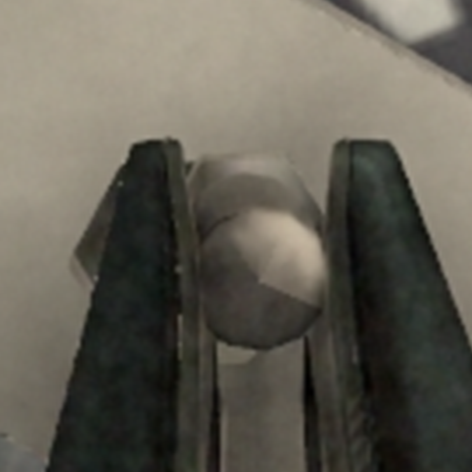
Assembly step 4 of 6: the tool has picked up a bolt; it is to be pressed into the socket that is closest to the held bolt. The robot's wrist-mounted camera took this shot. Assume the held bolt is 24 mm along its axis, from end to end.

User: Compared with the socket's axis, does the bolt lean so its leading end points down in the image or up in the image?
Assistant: up
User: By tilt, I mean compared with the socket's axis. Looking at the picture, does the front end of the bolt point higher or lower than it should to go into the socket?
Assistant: higher
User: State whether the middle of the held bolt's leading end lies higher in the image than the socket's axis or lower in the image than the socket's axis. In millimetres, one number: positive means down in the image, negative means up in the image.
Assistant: -3.5
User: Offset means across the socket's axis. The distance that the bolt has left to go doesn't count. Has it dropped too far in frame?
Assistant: No
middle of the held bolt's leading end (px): (243, 221)
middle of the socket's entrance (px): (185, 263)
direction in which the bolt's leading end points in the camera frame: [-0.07, -0.03, 1.00]
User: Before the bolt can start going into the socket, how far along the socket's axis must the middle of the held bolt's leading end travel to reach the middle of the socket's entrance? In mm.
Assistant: Unclear from nearly end-on: about 4 to 21 mm. A side view would settle it.
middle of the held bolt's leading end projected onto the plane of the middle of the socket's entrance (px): (238, 215)
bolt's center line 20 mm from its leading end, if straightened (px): (259, 241)
